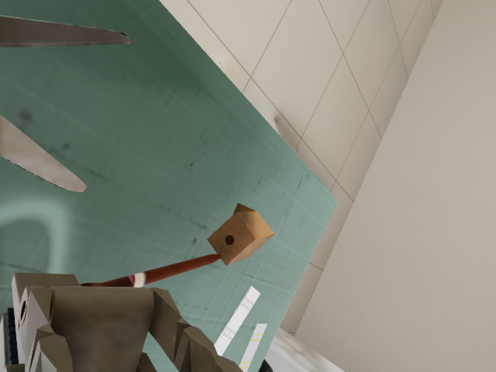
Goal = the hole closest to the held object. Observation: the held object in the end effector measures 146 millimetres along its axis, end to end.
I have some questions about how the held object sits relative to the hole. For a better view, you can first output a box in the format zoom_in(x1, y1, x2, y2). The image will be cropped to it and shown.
zoom_in(150, 220, 250, 320)
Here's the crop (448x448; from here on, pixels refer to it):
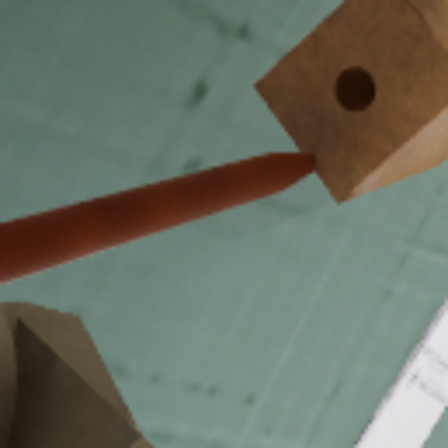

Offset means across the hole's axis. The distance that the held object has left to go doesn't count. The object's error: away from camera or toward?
Away from the camera.

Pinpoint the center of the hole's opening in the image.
[355, 89]

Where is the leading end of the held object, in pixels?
[308, 162]

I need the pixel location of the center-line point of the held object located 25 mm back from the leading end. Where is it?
[236, 185]

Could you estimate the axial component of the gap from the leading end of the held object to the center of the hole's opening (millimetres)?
5.7

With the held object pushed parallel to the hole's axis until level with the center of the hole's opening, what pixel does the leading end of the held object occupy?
[323, 157]

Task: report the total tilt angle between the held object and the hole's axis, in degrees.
0.6
